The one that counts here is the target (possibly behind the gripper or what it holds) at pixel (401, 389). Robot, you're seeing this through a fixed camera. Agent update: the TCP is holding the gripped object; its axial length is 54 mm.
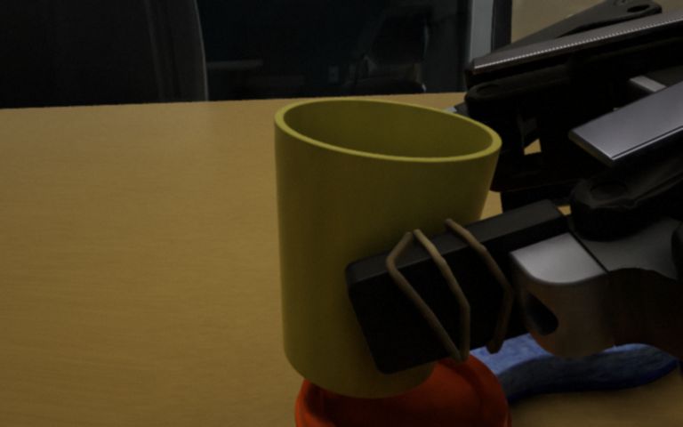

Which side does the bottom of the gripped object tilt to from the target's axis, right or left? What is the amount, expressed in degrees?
left, 6°

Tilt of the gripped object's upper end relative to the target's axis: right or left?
right
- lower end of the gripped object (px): (359, 347)
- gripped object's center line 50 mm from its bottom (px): (385, 142)
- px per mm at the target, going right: 4.2
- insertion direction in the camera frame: [0.02, 0.92, 0.38]
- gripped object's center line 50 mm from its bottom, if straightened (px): (357, 140)
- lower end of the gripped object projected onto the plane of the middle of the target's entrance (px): (360, 388)
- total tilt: 6°
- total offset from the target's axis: 0.0100 m
